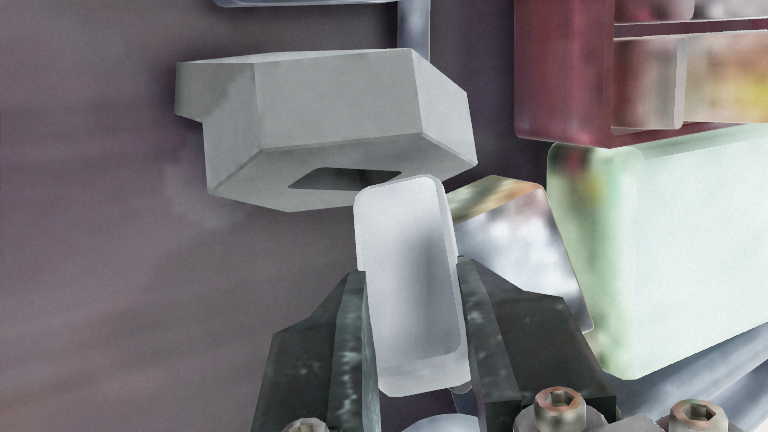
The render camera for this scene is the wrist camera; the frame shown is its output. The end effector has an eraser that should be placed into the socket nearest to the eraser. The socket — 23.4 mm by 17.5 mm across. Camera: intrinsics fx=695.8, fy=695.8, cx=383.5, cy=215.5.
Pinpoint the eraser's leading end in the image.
x=401, y=195
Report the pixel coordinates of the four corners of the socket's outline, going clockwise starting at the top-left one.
x=284, y=188, x=317, y=166, x=405, y=171, x=367, y=191
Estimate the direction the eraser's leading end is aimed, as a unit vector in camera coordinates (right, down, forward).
[-0.09, -0.82, 0.57]
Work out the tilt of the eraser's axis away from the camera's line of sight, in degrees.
54°
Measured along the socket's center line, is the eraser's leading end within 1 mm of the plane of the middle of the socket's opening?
no
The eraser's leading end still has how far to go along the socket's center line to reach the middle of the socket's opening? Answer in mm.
9.1 mm
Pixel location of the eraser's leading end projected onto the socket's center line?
x=349, y=217
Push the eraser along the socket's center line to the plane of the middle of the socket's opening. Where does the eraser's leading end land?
x=396, y=154
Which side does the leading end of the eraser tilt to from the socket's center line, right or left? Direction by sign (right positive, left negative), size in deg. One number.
+1
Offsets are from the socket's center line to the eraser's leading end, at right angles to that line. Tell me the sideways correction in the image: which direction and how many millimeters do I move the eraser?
Left, 12.3 mm
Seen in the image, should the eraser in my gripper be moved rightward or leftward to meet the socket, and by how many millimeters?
Leftward, 12.3 mm
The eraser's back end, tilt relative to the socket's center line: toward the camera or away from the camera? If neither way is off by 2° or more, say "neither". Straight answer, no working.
toward
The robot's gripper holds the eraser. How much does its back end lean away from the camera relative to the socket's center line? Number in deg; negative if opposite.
-23
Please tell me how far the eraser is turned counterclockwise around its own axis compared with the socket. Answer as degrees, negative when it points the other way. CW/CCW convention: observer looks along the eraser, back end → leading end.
+43
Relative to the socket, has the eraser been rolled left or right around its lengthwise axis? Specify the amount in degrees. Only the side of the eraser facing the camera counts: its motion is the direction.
left, 43°
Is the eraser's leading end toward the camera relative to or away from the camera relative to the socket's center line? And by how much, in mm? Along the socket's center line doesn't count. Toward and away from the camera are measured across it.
toward, 15.4 mm
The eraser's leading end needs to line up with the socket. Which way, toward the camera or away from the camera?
away
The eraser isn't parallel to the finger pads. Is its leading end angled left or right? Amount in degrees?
0°
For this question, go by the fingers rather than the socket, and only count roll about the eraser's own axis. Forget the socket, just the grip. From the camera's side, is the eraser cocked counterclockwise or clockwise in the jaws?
counterclockwise
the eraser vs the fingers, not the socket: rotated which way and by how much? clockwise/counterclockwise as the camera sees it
counterclockwise, 8°
